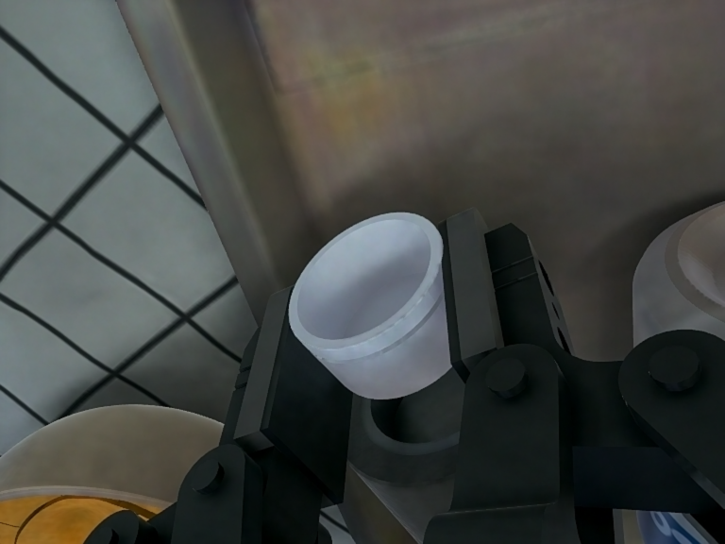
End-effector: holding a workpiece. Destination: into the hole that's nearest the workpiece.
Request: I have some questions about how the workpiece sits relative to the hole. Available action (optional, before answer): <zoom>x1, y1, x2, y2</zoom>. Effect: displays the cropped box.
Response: <zoom>290, 230, 600, 540</zoom>
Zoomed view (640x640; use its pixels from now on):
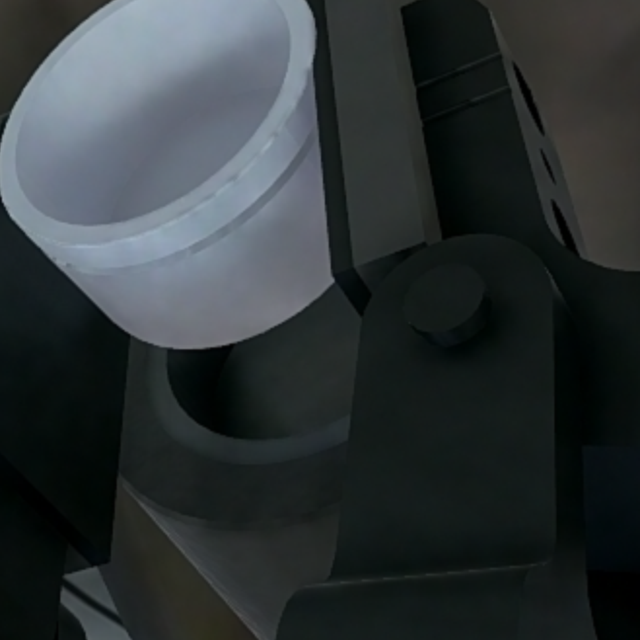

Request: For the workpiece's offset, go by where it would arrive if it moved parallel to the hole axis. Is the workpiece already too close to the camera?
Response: Yes

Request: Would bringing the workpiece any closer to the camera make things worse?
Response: Yes

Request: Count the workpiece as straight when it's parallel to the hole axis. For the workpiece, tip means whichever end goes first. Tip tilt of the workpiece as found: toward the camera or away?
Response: As found, the tip is tilted 7° away from the camera.

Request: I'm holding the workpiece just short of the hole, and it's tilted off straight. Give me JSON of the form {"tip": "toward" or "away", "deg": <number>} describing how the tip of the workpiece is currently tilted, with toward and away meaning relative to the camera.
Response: {"tip": "away", "deg": 7}
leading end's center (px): [238, 210]
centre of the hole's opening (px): [304, 305]
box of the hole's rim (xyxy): [166, 188, 453, 440]
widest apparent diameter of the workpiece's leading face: 333 px
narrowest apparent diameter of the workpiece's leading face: 227 px
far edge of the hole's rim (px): [250, 227]
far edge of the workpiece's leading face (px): [179, 125]
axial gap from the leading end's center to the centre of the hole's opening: 16.5 mm
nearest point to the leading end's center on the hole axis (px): [225, 192]
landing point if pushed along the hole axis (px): [318, 324]
